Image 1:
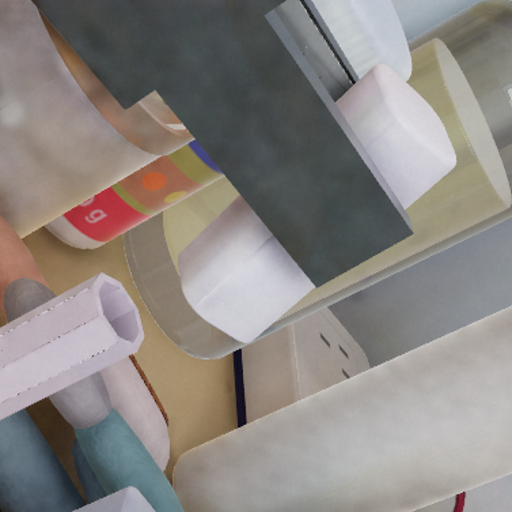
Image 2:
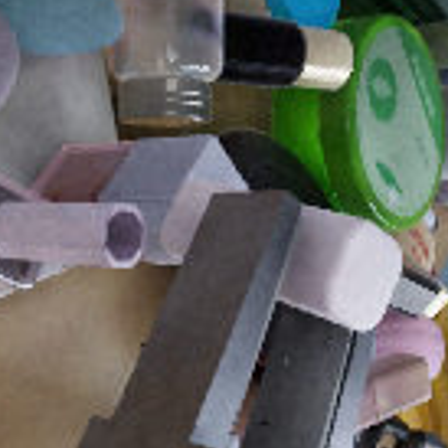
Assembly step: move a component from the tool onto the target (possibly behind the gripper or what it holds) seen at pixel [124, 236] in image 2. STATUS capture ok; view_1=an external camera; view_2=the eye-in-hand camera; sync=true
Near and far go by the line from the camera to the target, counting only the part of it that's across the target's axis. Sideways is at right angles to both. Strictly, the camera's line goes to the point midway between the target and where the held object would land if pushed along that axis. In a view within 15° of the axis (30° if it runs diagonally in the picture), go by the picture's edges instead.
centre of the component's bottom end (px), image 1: [214, 297]
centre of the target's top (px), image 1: [119, 311]
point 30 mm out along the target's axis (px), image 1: [271, 231]
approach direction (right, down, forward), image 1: [-0.83, 0.34, 0.43]
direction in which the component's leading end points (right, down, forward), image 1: [-0.68, 0.51, 0.52]
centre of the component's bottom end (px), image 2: [196, 223]
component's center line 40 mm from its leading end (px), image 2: [351, 272]
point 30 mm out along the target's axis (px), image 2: [238, 241]
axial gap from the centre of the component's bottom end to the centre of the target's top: 16.3 mm
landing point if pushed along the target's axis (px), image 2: [139, 221]
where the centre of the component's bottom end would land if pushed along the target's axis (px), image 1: [135, 338]

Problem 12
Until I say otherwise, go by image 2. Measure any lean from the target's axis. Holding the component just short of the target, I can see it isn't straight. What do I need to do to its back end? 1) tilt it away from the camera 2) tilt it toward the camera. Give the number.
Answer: 1

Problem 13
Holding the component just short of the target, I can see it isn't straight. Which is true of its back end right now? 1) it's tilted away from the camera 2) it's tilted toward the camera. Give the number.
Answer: 2

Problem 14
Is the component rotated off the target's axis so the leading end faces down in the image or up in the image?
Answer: up

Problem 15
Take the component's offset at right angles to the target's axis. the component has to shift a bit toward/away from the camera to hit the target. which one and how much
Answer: toward, 4.1 mm

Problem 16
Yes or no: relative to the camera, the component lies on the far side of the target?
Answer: Yes

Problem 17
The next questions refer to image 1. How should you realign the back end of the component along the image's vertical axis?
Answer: Tilt it down

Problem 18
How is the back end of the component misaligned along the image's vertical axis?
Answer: Tilted up
